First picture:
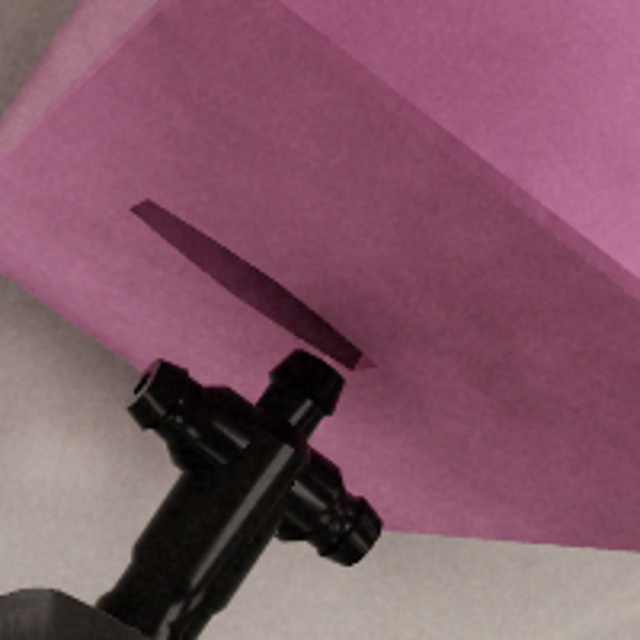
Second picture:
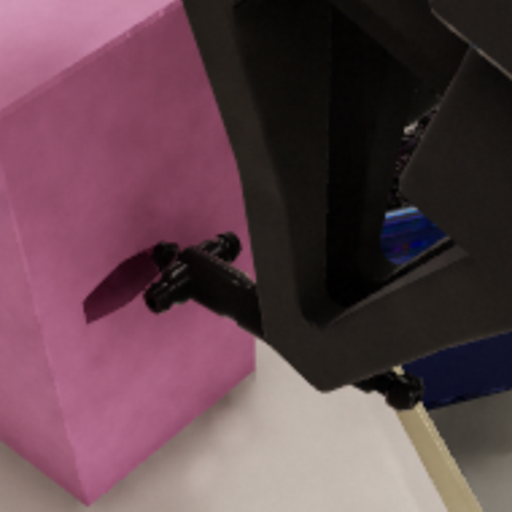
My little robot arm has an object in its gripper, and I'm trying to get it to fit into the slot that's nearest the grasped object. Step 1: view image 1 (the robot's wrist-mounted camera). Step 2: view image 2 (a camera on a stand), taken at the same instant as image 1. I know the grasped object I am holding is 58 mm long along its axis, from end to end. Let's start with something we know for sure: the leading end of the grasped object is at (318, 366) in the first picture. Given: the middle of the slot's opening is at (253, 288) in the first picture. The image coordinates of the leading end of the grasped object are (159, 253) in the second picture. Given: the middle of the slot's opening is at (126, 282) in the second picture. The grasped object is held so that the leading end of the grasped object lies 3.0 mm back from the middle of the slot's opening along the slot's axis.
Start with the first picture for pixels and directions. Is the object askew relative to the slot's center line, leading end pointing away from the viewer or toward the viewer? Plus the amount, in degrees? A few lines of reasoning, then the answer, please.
Leading end at (318, 366)
20 mm back along its center line: (171, 588)
If it were straight, that would be at (176, 591)
The difference has a component of 0.8 px away from the viewer
At about 1.46 px/mm, that's 0.8 / 1.46 = 0.5 mm
Its rear end leans asin(0.5 / 20) = 1° that way, so its leading end points toward the viewer
Answer: Toward, 1 degree
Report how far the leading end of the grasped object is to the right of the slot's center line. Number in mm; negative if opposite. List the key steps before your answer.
Leading end at (318, 366), slot at (253, 288)
Gap along the axis ≈ 3.0 mm
Pushed straight in, it lands at (340, 333)
Its miss has a component of 97.2 px to the right
Scale that way ≈ 13.26 px/mm
Offset = 97.2 / 13.26 = 7.3 mm
Answer: 7.3
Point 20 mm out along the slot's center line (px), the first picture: (113, 507)
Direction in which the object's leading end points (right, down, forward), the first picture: [0.56, -0.83, 0.04]
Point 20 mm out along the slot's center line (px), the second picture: (201, 324)
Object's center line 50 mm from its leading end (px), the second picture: (375, 375)
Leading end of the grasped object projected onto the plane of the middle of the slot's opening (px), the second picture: (148, 247)
